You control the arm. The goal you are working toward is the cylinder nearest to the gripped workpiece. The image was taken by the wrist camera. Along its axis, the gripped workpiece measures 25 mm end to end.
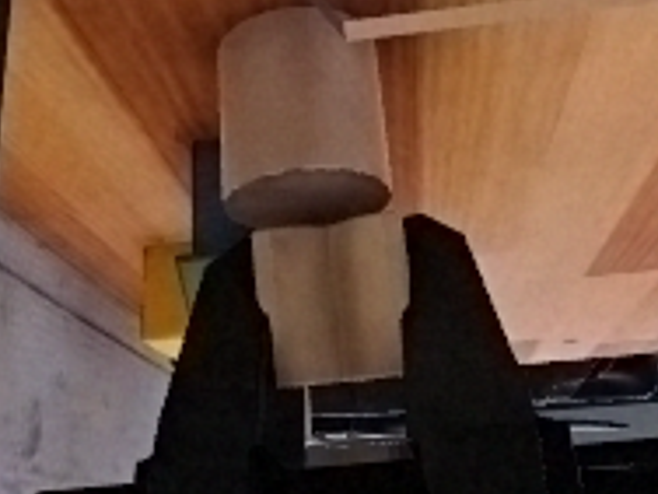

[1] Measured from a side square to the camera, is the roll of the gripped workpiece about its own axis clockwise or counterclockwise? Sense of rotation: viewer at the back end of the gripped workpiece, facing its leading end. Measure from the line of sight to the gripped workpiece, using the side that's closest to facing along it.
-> Counterclockwise

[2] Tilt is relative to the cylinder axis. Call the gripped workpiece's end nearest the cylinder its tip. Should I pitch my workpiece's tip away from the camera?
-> Yes.

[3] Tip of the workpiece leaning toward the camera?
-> Yes

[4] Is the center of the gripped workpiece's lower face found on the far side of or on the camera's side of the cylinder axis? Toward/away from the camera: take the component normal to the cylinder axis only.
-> Far side
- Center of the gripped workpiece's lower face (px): [334, 231]
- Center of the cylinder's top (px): [307, 204]
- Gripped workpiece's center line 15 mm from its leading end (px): [344, 319]
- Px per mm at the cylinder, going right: 5.9
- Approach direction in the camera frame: [-0.06, -0.92, 0.39]
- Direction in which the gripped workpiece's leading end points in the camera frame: [-0.10, -0.97, 0.23]
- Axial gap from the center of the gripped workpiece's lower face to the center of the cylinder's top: 3.8 mm
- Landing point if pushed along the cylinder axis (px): [332, 211]
